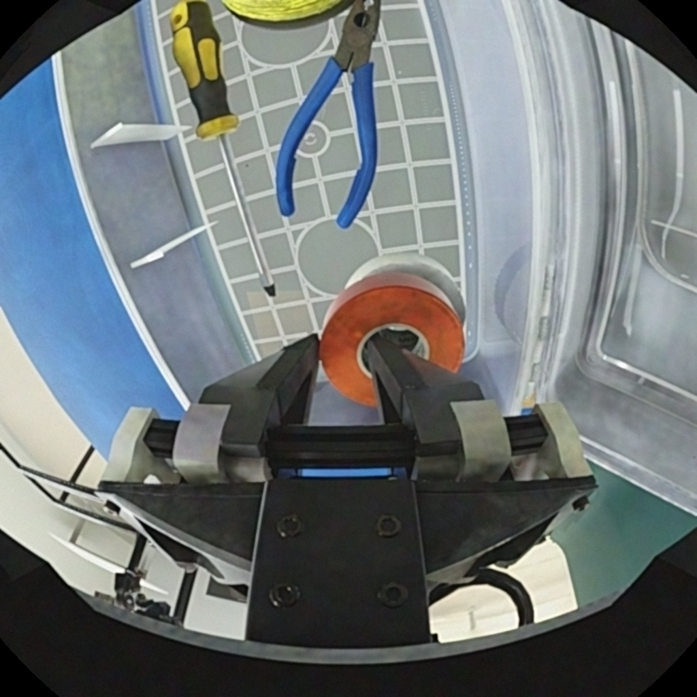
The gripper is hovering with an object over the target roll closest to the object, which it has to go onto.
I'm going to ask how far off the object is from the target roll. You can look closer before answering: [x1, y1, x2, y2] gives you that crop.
[250, 160, 500, 410]
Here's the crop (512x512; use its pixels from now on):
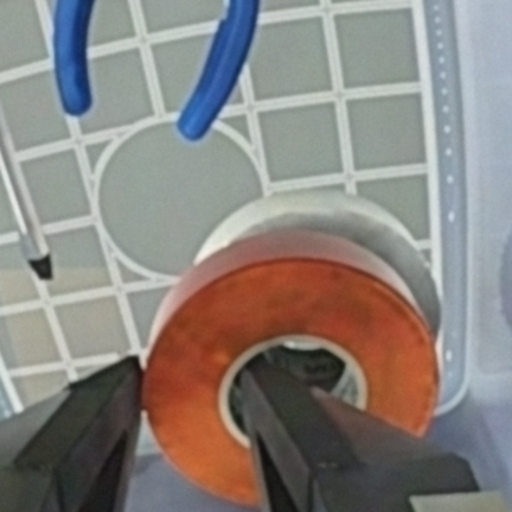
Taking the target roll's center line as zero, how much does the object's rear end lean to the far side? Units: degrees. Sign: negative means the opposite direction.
-1
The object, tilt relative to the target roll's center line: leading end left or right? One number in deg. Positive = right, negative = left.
-1
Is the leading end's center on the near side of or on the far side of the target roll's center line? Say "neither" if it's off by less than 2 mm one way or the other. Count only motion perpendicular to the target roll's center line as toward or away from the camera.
neither
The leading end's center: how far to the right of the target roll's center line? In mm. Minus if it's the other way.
-8.6
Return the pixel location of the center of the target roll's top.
[315, 332]
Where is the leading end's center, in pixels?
[288, 360]
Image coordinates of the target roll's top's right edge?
[443, 313]
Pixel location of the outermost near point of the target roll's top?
[295, 208]
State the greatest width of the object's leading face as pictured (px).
273 px
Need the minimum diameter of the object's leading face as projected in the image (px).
235 px
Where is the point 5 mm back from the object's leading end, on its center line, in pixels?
[289, 370]
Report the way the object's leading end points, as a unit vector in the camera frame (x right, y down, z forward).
[0.04, -0.56, 0.83]
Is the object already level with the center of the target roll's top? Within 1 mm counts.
no
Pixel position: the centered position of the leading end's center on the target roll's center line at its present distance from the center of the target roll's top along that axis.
[319, 354]
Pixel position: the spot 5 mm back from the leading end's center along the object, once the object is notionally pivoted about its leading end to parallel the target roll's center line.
[289, 370]
